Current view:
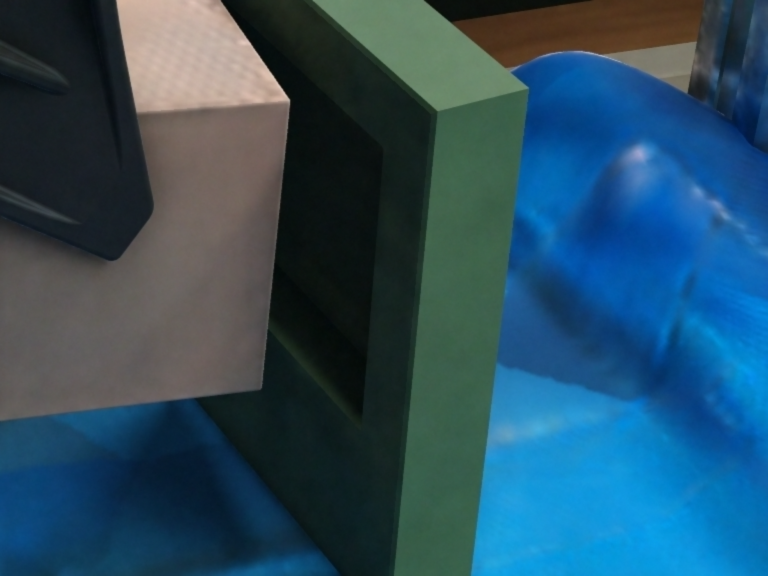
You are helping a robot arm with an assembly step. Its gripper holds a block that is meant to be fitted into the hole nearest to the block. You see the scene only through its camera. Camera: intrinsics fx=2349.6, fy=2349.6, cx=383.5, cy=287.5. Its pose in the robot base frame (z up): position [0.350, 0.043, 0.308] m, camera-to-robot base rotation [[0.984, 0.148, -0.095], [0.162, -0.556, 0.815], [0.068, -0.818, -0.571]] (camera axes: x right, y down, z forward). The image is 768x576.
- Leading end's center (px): (226, 170)
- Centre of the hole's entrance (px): (290, 212)
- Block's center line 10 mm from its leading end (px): (174, 175)
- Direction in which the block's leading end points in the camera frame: [0.93, -0.10, 0.36]
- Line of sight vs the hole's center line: 64.7 degrees
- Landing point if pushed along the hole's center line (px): (262, 161)
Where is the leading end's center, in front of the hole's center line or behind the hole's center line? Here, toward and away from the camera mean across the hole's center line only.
Behind
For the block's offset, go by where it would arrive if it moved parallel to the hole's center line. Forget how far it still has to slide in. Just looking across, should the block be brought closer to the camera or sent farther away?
closer
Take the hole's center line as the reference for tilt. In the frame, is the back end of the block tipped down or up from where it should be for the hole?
up
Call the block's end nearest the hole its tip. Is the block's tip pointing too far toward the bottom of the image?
Yes
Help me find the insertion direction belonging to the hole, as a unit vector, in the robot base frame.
[0.76, 0.65, 0.00]
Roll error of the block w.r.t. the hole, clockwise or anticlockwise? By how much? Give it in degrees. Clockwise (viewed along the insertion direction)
Anticlockwise, 1.5 degrees
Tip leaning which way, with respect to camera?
Toward the camera.
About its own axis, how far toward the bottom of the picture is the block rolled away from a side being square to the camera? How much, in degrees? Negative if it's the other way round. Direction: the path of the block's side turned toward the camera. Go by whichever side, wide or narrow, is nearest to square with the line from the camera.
+31.0
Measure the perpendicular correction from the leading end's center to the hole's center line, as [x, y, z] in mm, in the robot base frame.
[7.3, -8.6, -4.8]
